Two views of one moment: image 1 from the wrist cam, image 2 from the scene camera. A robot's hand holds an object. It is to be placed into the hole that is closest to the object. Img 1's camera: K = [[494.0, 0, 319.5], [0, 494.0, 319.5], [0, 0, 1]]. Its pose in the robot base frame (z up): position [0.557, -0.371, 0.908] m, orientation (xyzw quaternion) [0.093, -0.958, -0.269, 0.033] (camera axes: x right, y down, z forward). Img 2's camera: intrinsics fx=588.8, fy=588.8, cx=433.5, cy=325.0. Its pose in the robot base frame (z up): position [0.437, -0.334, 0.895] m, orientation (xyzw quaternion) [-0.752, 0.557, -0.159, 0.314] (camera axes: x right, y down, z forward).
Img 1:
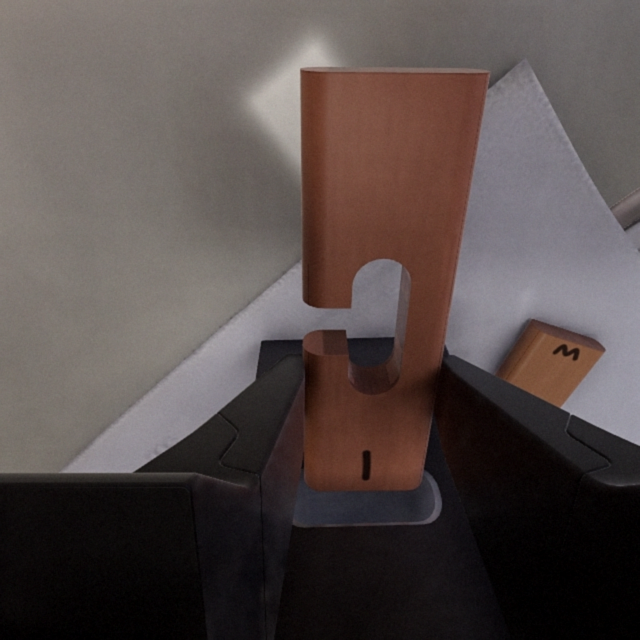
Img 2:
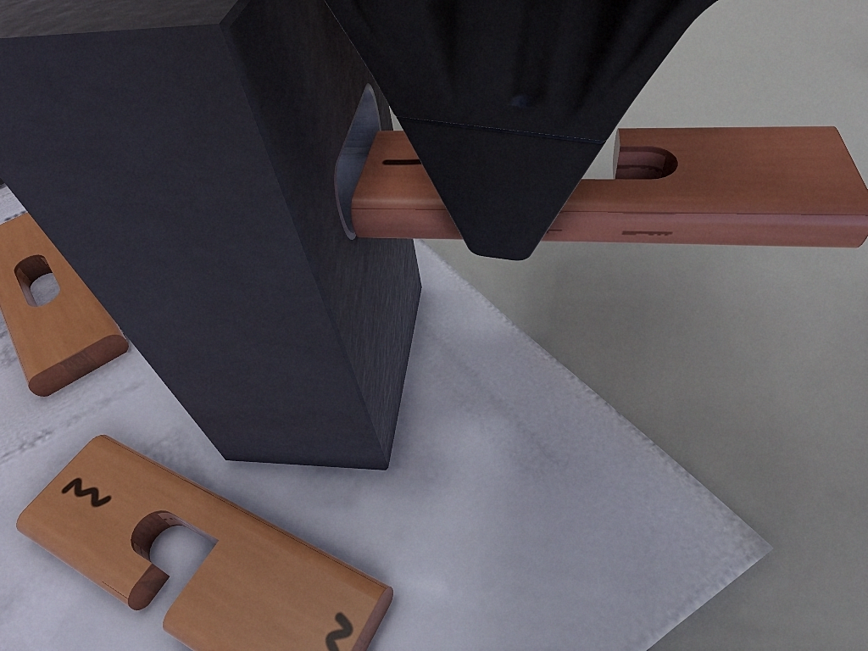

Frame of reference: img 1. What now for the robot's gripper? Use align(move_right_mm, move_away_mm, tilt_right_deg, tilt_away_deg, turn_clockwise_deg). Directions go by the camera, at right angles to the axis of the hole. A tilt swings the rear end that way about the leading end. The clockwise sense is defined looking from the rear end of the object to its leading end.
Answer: align(-0.4, -5.1, -2, -1, 0)

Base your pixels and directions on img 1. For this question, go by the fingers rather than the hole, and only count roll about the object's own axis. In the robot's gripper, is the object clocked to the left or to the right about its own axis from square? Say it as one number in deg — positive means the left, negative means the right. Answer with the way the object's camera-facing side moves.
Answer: -0.2

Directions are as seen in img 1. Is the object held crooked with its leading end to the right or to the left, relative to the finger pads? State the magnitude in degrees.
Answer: Right, 0.6°
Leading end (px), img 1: (362, 475)
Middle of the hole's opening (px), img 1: (360, 494)
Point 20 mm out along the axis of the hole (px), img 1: (362, 432)
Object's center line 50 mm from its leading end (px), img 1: (376, 295)
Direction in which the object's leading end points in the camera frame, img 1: [-0.01, 0.86, 0.51]
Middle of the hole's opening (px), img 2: (361, 158)
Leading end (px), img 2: (369, 182)
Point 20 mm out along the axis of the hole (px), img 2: (459, 156)
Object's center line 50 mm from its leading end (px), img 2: (619, 183)
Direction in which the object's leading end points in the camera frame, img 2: [-0.98, -0.05, 0.18]
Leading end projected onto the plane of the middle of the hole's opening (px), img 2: (365, 182)
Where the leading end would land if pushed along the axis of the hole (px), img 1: (362, 477)

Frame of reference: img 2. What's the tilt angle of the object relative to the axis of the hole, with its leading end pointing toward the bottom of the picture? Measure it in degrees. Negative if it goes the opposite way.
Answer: -1.3
